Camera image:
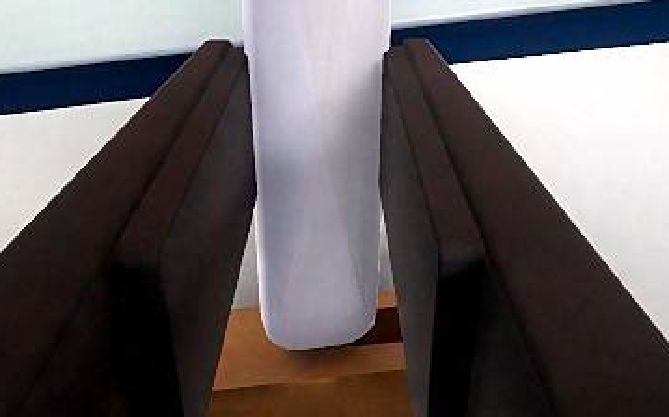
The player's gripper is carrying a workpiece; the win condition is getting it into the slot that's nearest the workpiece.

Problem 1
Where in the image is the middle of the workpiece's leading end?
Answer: [320, 336]

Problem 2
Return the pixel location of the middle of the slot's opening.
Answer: [400, 322]

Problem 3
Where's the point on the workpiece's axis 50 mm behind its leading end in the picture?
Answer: [318, 84]

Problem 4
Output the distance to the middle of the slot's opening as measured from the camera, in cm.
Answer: 10.4 cm

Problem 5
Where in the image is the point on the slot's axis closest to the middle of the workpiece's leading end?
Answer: [400, 317]

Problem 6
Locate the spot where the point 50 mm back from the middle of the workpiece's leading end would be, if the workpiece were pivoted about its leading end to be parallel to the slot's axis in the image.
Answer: [282, 67]

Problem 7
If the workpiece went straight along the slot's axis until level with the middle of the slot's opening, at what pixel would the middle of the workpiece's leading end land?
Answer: [320, 341]

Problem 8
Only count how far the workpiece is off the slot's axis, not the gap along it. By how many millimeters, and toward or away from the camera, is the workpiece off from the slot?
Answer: 1.6 mm toward the camera.

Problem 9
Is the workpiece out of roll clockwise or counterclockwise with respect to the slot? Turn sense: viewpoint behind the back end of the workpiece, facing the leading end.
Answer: Counterclockwise

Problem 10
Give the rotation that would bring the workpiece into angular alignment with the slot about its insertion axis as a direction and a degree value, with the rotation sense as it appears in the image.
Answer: clockwise 8 deg

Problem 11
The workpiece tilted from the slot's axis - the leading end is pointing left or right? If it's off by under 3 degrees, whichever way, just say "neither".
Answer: Left

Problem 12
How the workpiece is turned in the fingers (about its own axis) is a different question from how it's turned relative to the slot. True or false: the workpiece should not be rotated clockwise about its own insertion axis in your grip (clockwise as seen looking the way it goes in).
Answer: False

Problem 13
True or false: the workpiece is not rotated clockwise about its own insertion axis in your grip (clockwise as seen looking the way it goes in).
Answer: True

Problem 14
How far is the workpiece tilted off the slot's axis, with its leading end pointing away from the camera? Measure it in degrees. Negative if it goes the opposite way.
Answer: 12
